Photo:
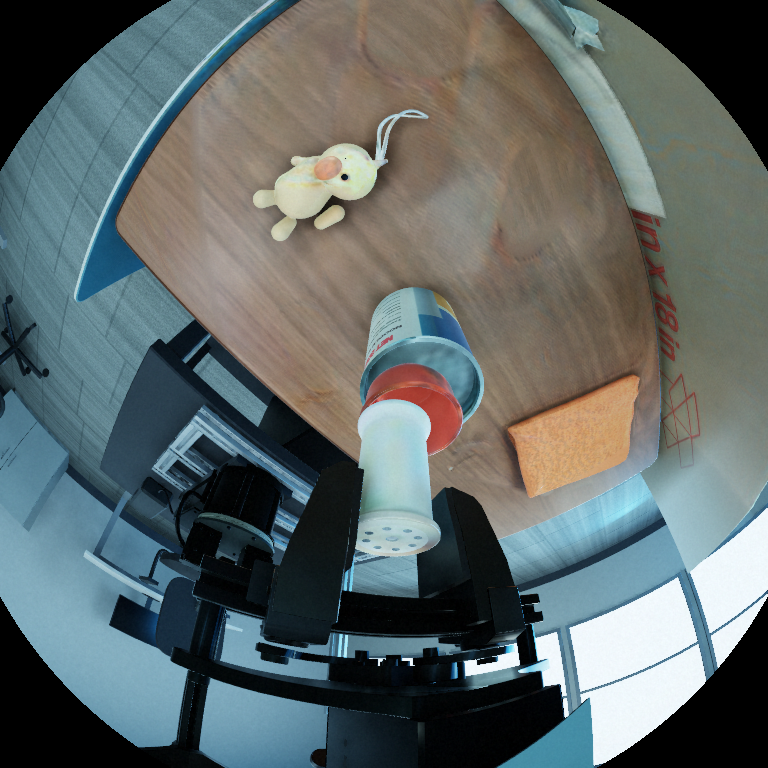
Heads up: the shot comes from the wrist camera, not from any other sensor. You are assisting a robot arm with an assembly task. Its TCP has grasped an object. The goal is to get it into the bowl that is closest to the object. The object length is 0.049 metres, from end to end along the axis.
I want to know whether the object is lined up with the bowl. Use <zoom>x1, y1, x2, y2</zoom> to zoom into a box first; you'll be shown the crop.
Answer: <zoom>240, 320, 520, 600</zoom>
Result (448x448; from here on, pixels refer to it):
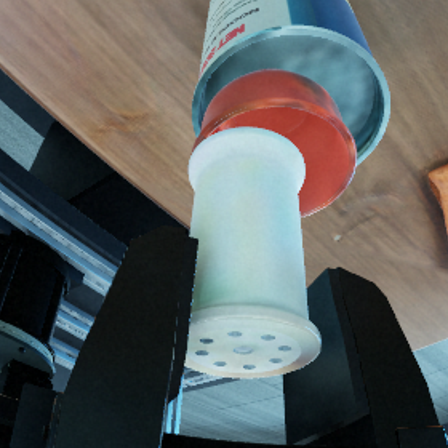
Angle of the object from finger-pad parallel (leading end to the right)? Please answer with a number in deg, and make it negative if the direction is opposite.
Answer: 1
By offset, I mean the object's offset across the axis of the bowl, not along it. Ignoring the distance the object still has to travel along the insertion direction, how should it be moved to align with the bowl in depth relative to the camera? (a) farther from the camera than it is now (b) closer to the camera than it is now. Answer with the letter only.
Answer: a
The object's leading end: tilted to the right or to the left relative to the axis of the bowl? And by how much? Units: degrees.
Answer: 1 degree right
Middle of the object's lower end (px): (246, 171)
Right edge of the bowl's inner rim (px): (349, 166)
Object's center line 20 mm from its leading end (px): (245, 233)
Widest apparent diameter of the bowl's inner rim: 151 px
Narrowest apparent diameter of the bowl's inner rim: 109 px
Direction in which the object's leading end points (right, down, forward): [0.04, -0.60, 0.80]
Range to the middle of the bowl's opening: 13.6 cm
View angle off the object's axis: 45 degrees
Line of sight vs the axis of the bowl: 44 degrees
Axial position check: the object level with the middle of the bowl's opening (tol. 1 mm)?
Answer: No
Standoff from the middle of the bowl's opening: 10.0 mm
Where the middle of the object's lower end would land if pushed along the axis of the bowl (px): (246, 145)
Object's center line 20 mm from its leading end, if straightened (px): (246, 232)
